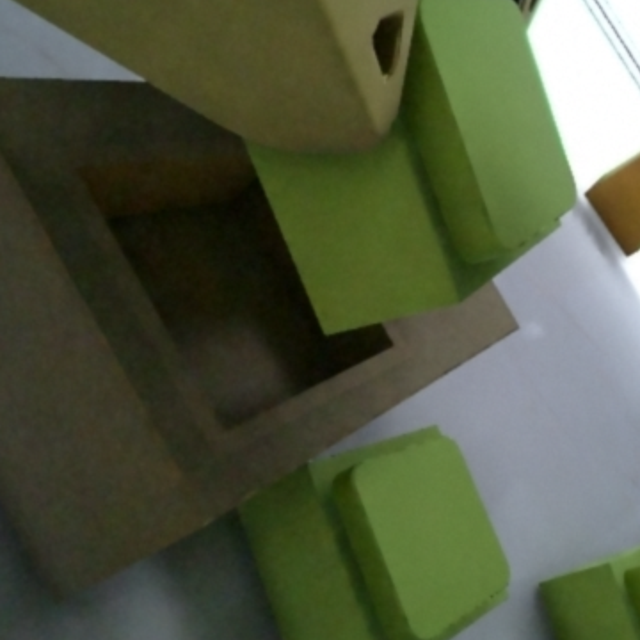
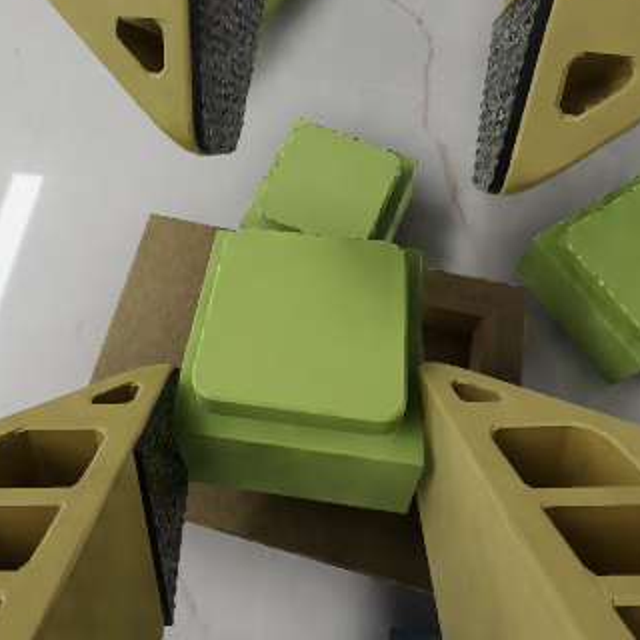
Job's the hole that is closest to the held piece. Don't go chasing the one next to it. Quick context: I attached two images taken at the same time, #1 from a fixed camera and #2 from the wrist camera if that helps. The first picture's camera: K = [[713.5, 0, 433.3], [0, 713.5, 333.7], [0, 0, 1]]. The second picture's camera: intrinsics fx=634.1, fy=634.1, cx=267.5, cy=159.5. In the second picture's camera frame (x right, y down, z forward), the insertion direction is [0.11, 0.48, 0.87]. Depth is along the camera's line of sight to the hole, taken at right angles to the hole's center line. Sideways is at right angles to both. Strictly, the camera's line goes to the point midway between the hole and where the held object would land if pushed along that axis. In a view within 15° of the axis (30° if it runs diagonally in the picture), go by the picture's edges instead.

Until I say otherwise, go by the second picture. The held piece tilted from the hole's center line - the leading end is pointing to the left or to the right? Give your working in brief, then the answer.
Leading end at [305, 390]
20 mm back along its center line: [305, 326]
If it were straight, that would be at [297, 365]
The difference has a component of 9.5 px to the right
At about 7.41 px/mm, that's 9.5 / 7.41 = 1.3 mm
Its back end leans asin(1.3 / 20) = 4° that way, so its leading end points to the left
Answer: left
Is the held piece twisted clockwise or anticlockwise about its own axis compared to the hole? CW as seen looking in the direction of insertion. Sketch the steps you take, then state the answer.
Across its leading end, its midline runs from [208, 377] to [407, 403]
Matched to the hole, that would run from [211, 367] to [406, 414]
So it's rolled about 7° anticlockwise
Answer: anticlockwise
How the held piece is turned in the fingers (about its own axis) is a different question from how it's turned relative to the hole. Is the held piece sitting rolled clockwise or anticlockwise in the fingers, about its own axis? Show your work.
Across its leading end, its midline runs from [208, 377] to [407, 403]
Square in the fingers, that would run from [206, 391] to [406, 389]
So it's rolled about 8° clockwise
Answer: clockwise
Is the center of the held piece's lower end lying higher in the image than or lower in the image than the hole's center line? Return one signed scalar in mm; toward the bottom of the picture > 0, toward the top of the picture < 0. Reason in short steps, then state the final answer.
Leading end at [305, 390], hole at [380, 387]
Gap along the axis ≈ 11.1 mm
Pushed straight in, it lands at [309, 400]
Its miss has a component of 12.0 px toward the bottom of the picture
Scale that way ≈ 6.04 px/mm
Offset = 12.0 / 6.04 = 2.0 mm
Answer: 2.0
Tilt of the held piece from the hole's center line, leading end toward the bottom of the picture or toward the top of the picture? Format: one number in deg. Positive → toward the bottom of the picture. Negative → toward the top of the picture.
16
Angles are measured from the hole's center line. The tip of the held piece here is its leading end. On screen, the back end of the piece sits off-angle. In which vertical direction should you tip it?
Down
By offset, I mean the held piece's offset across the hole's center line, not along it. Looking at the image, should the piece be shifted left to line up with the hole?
No
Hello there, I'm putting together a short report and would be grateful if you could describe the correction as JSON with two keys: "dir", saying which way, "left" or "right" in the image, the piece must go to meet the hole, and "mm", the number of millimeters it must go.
{"dir": "right", "mm": 12.4}
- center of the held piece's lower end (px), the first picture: [350, 178]
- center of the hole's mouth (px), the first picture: [257, 269]
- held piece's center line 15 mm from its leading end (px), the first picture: [445, 140]
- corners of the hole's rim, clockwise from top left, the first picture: [74, 167], [282, 151], [394, 345], [224, 431]
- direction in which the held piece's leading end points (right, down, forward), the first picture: [-0.81, 0.17, 0.56]
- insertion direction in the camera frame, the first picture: [-0.70, 0.43, 0.57]
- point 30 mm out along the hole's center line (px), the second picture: [390, 350]
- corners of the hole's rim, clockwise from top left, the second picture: [309, 280], [484, 316], [466, 516], [268, 462]
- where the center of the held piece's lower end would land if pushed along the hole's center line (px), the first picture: [299, 222]
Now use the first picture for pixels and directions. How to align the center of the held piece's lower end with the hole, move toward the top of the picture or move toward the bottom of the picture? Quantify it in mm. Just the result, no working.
1.0 mm down
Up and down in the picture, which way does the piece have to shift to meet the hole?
Down
